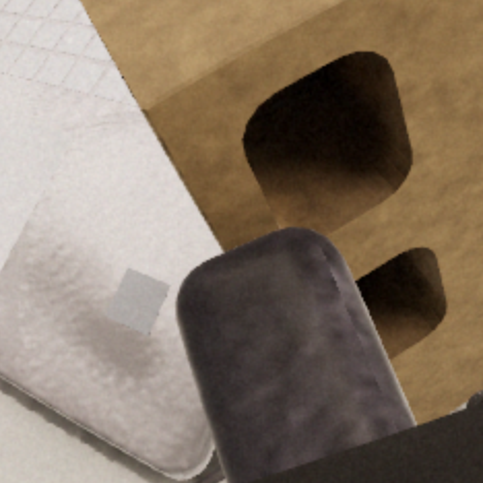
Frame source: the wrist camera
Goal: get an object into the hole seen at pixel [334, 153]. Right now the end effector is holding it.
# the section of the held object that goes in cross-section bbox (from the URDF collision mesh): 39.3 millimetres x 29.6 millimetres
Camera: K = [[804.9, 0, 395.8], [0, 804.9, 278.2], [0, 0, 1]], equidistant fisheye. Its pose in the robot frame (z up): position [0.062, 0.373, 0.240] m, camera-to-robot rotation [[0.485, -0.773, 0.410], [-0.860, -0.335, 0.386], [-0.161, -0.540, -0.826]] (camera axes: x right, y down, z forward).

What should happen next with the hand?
Swing the object's back end 12° right and 6° towards the camera, pivoting on its leading end. Roll it 2° clockwise, as seen from its back end. Move the object 23.7 mm right and 3.7 mm towards the camera. Then slide it straight in.

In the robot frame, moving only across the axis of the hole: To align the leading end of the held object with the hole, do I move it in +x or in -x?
+x

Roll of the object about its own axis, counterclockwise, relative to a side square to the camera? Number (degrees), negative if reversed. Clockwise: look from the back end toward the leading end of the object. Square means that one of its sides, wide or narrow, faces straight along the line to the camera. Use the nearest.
+7

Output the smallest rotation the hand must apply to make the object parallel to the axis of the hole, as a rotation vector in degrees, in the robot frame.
[-7, 4, 11]

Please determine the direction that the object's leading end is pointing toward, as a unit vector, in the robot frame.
[0.63, 0.76, 0.14]
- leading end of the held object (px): [264, 278]
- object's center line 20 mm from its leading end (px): [299, 375]
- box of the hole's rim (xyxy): [244, 51, 412, 240]
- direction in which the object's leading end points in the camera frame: [-0.37, -0.82, 0.44]
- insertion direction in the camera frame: [-0.52, -0.66, 0.54]
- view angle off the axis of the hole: 48°

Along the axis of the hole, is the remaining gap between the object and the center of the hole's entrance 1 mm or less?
no
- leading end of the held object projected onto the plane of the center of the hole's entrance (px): [239, 239]
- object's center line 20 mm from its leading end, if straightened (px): [316, 358]
